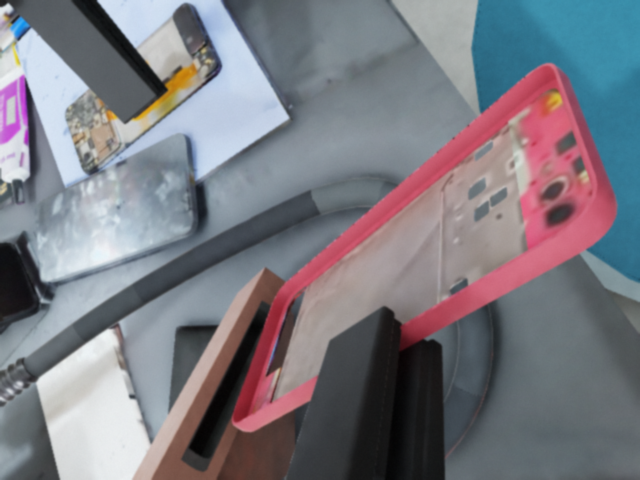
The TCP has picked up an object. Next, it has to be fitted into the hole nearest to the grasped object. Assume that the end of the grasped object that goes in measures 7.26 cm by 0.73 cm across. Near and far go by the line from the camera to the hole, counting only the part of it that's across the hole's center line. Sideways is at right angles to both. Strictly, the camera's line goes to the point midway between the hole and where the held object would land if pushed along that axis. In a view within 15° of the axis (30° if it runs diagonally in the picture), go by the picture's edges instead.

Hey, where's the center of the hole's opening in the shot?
[237, 375]
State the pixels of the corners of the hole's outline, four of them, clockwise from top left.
[259, 307], [275, 318], [209, 461], [188, 448]
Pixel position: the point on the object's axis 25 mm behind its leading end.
[293, 332]
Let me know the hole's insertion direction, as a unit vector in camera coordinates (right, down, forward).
[-0.57, 0.51, 0.65]
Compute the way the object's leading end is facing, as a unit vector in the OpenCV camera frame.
[-0.58, 0.52, 0.63]
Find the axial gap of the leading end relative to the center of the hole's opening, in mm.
16.7
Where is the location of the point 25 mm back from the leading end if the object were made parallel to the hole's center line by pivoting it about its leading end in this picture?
[292, 333]
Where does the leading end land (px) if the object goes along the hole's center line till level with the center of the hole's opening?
[243, 369]
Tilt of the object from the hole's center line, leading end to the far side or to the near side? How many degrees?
1 degree to the near side
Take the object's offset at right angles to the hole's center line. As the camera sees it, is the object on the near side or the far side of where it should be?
the far side
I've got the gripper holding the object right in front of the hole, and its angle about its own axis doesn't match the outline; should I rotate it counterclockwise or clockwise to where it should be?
Rotate it 5° clockwise.
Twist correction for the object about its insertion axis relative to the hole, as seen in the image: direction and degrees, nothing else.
clockwise 5°
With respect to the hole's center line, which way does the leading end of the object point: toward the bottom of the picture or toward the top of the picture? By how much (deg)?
0 degrees
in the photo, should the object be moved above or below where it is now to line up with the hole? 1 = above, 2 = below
2
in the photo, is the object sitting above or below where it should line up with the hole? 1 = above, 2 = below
1
